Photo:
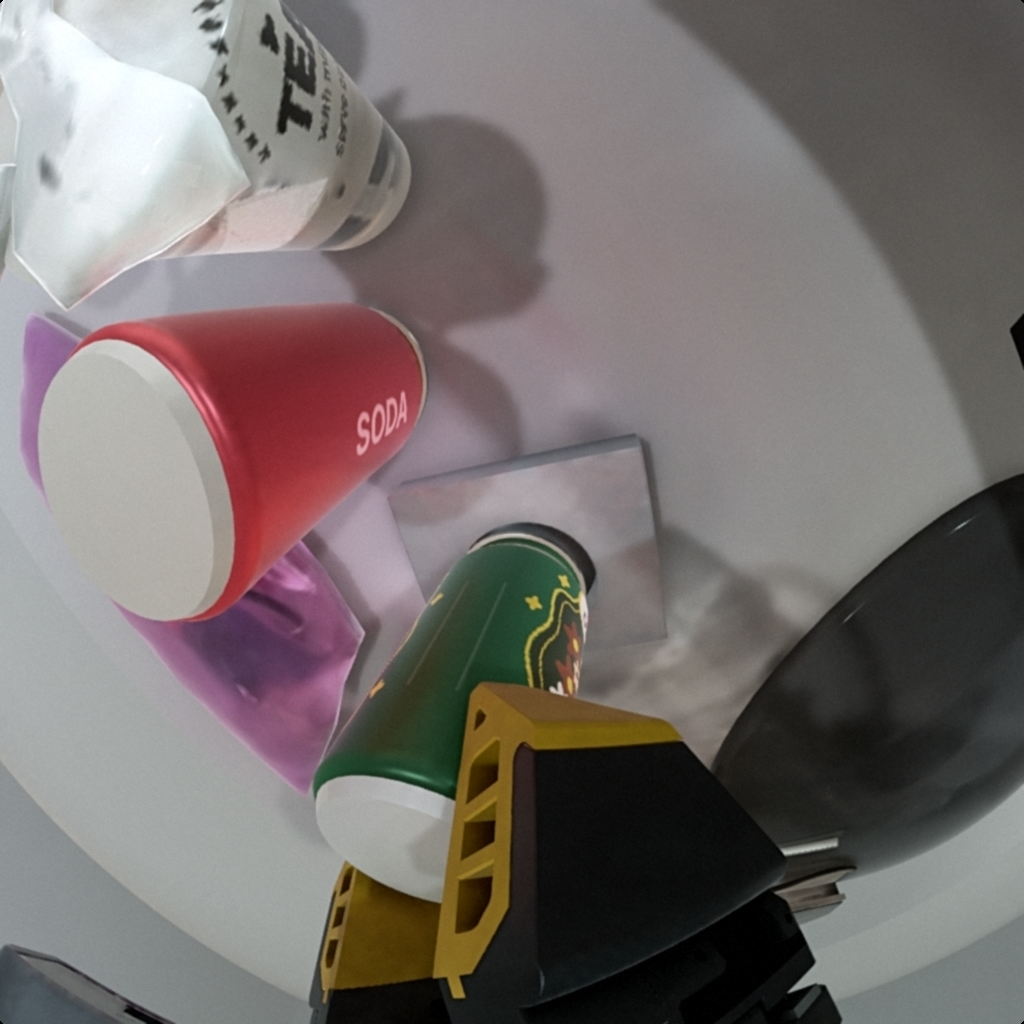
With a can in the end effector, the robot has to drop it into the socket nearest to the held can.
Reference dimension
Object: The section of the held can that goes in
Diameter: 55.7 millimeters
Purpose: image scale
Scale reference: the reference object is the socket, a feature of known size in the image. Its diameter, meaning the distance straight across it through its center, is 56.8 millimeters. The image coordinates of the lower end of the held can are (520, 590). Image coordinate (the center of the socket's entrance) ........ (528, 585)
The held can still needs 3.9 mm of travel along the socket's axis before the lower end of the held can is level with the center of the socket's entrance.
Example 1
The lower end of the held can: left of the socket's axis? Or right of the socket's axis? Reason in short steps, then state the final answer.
Leading end at (520, 590), socket at (528, 585)
Gap along the axis ≈ 3.9 mm
Pushed straight in, it lands at (521, 585)
Its miss has a component of 6.1 px left
Scale that way ≈ 2.44 px/mm
Offset = 6.1 / 2.44 = 2.5 mm
Final answer: left

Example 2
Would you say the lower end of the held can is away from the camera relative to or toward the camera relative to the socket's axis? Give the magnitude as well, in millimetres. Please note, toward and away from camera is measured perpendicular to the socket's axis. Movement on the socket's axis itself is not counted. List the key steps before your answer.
Leading end at (520, 590), socket at (528, 585)
Gap along the axis ≈ 3.9 mm
Pushed straight in, it lands at (521, 585)
Its miss has a component of 1.0 px away from the camera
Scale that way ≈ 2.06 px/mm
Offset = 1.0 / 2.06 = 0.5 mm
Final answer: 0.5 mm away

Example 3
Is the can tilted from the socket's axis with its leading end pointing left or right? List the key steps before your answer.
Leading end at (520, 590)
50 mm back along its center line: (490, 667)
If it were straight, that would be at (504, 672)
The difference has a component of 14.7 px left
At about 3.12 px/mm, that's 14.7 / 3.12 = 4.7 mm
Its rear end leans asin(4.7 / 50) = 5° that way, so its leading end points right
Final answer: right

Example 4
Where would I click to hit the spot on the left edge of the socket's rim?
(460, 572)

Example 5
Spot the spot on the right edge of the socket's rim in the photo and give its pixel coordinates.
(596, 597)

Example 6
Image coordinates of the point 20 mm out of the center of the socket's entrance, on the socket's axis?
(523, 613)

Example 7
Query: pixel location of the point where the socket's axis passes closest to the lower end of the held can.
(527, 590)
